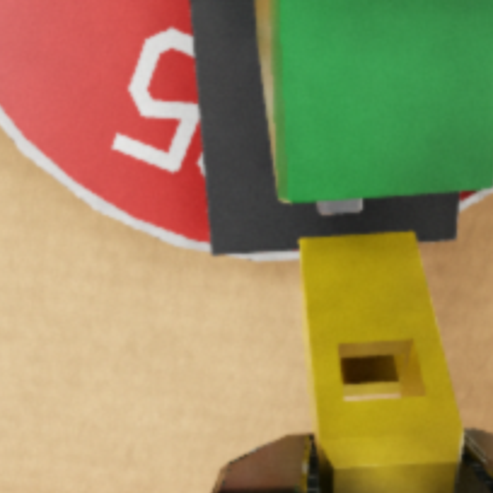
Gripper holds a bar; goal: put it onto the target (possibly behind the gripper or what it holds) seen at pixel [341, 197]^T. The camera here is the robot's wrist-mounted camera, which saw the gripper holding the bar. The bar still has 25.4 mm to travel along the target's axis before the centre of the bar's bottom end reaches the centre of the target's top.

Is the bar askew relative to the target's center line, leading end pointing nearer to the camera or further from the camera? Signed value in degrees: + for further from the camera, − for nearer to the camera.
-6
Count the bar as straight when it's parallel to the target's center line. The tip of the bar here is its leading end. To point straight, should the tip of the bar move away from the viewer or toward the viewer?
away
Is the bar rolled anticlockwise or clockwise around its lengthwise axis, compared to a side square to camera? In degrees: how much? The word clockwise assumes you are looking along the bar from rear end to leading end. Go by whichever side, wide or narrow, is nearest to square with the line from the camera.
8 degrees clockwise
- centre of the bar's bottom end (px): (356, 282)
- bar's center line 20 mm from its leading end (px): (372, 385)
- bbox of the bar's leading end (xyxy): [299, 229, 414, 330]
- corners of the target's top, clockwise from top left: (321, 179), (361, 176), (361, 214), (321, 217)
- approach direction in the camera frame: [-0.04, -0.63, 0.78]
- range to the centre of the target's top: 15.5 cm
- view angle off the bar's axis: 35 degrees
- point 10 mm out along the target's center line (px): (349, 227)
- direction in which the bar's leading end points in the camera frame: [-0.03, -0.72, 0.70]
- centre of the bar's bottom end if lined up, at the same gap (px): (362, 279)
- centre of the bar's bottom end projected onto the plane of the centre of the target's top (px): (336, 199)
